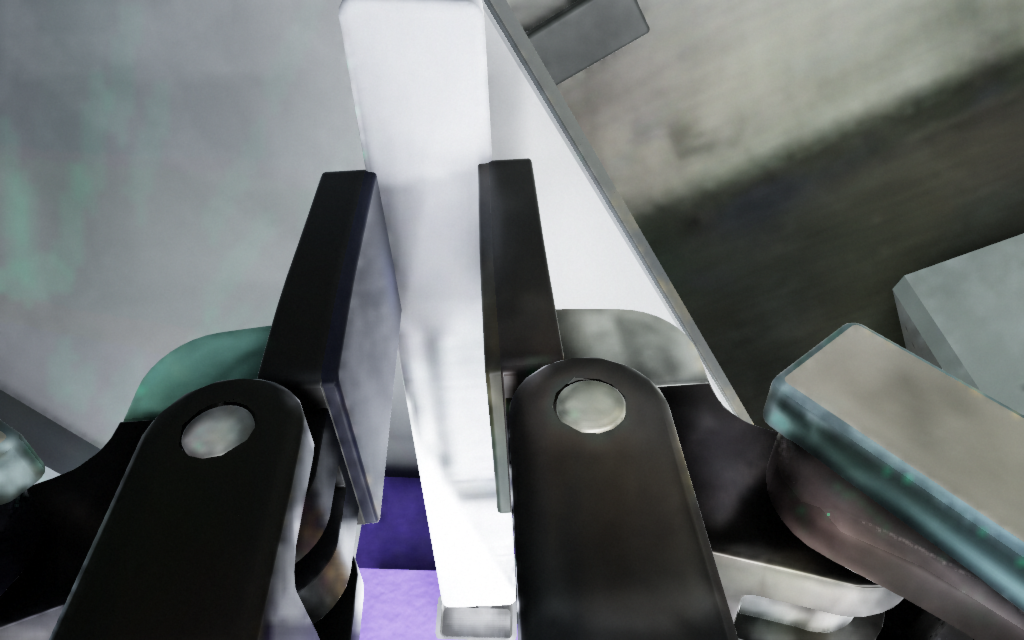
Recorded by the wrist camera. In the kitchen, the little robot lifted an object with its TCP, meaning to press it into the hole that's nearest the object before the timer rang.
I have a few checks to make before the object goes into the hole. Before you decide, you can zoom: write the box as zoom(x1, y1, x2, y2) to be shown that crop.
zoom(350, 390, 600, 640)
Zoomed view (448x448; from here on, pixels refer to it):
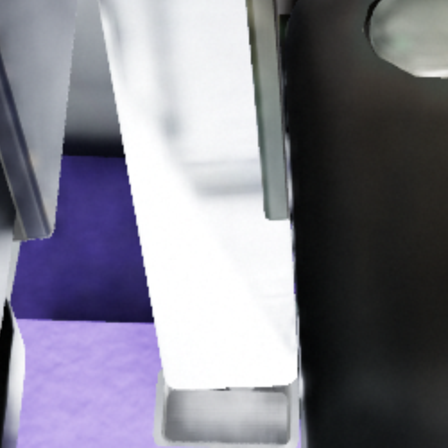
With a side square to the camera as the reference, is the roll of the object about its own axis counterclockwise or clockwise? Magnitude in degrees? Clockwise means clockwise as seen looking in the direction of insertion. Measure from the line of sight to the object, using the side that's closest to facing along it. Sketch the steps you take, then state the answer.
Across its leading end, its midline runs from (171, 366) to (296, 357)
Square to the camera, that would run from (171, 370) to (295, 353)
So it's rolled about 4° clockwise
Final answer: Clockwise, 4 deg
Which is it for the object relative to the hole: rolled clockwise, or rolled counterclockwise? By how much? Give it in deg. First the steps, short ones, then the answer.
Across its leading end, its midline runs from (171, 366) to (296, 357)
Matched to the hole, that would run from (171, 361) to (296, 361)
So it's rolled about 5° counterclockwise
Final answer: Counterclockwise, 5 deg
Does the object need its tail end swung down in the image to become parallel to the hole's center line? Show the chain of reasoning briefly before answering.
Leading end at (233, 361)
50 mm back along its center line: (206, 95)
If it were straight, that would be at (242, 232)
The difference has a component of 145.8 px up in the image
At about 10.13 px/mm, that's 145.8 / 10.13 = 14.4 mm
Its tail end leans asin(14.4 / 50) = 17° that way, so its leading end points down in the image
Final answer: Yes
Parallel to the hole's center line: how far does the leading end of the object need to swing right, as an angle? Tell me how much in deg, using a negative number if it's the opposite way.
-4
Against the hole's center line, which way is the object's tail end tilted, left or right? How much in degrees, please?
Left, 4 deg
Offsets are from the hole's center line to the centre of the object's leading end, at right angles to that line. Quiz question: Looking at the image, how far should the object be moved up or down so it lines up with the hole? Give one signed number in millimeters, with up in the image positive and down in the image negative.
-2.2 mm
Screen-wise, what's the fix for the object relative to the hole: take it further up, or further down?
Take it further down on the screen.
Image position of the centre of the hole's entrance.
(227, 408)
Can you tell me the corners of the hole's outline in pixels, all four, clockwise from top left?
(165, 371), (291, 375), (290, 445), (160, 441)
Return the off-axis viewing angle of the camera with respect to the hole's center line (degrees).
11 deg
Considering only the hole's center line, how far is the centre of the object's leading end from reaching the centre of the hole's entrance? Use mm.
Hard to tell when looking along the axis: probably 8 to 27 mm. A look from the side would settle it.
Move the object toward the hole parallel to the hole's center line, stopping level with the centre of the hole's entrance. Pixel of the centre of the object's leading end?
(232, 391)
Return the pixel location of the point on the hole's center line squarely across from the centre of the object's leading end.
(228, 380)
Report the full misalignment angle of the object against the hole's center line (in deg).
17 deg
